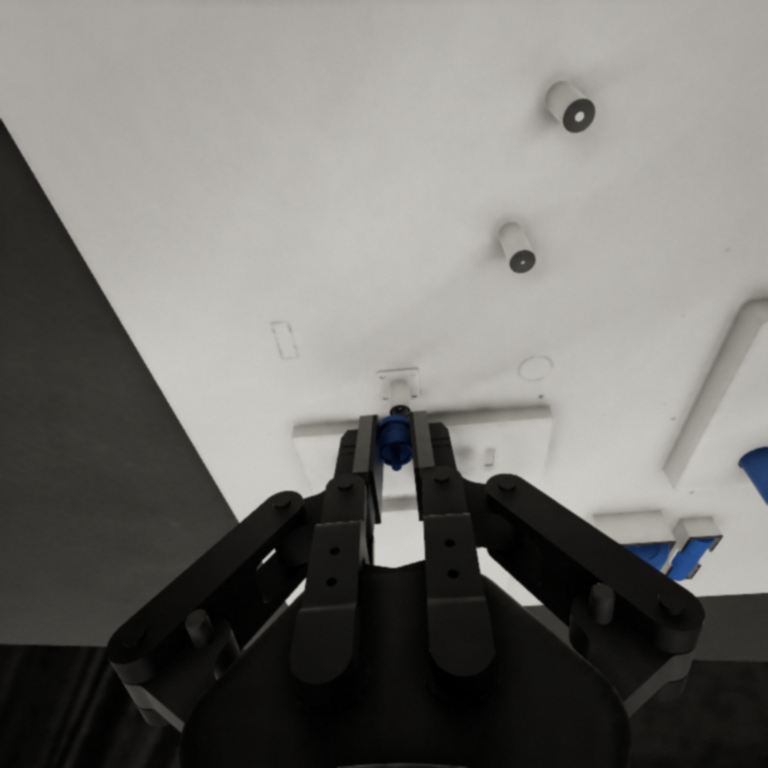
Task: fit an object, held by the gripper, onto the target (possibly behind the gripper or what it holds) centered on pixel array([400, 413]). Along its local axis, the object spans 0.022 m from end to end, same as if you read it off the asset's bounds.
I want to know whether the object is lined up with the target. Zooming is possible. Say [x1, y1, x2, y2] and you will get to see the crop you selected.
[350, 380, 470, 500]
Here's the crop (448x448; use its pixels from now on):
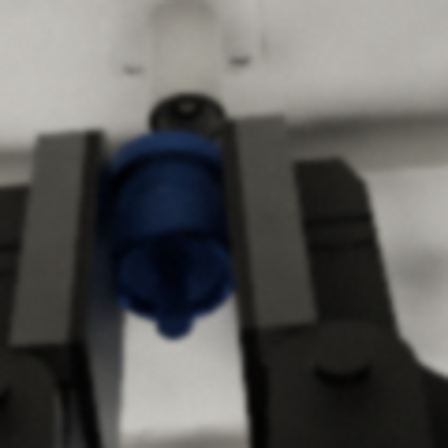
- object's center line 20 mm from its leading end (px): [175, 313]
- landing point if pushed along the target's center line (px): [168, 143]

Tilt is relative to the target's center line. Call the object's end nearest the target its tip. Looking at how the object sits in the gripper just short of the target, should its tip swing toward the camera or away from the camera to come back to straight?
Its tip should swing 9° toward the camera.

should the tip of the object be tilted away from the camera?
no

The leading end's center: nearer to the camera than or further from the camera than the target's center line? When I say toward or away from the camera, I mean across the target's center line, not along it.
further

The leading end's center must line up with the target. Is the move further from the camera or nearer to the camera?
nearer
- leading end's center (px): [169, 180]
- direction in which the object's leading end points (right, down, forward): [-0.01, -0.57, 0.82]
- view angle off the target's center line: 47°
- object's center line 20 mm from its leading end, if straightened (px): [175, 334]
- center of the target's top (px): [187, 123]
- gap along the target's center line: 0.5 cm
